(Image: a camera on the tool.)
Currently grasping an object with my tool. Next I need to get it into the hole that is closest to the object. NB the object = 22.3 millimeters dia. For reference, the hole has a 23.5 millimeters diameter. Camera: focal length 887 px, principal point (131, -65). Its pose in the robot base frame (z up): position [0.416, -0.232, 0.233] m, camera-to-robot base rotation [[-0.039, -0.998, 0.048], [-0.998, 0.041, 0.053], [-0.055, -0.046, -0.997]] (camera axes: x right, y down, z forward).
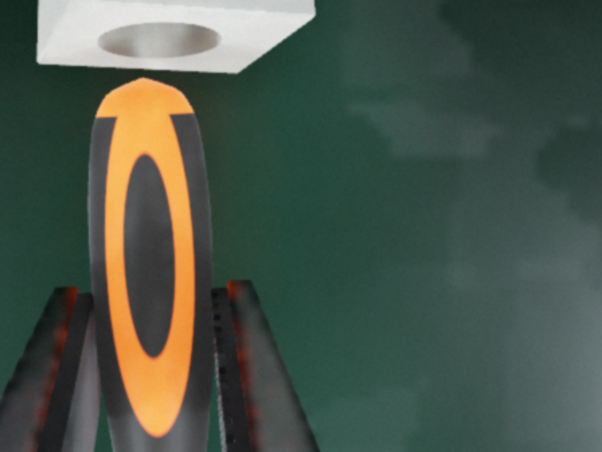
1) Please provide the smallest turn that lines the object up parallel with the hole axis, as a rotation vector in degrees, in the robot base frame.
[0, 12, -1]
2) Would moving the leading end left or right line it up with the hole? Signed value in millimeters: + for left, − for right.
-3.3
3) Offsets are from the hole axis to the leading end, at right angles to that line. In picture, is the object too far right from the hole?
No
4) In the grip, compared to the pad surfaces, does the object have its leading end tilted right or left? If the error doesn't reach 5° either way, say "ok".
ok
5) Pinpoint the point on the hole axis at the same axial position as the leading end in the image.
(160, 73)
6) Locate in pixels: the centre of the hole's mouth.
(159, 41)
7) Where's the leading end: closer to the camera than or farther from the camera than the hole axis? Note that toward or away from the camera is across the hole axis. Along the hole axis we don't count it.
Farther
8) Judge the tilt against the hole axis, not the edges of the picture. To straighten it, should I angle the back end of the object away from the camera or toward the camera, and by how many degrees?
Toward the camera, 12 degrees
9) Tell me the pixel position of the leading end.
(143, 77)
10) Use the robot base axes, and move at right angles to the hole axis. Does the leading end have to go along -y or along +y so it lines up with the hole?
-y
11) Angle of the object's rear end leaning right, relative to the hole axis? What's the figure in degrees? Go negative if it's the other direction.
1
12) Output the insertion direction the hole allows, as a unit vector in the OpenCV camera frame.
[-0.02, -0.92, 0.40]
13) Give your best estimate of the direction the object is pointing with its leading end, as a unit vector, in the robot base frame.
[0.99, 0.01, -0.15]
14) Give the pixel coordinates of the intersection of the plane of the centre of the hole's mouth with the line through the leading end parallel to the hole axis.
(142, 46)
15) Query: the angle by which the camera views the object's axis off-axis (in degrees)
88
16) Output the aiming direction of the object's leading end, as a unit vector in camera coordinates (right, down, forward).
[-0.04, -0.98, 0.20]
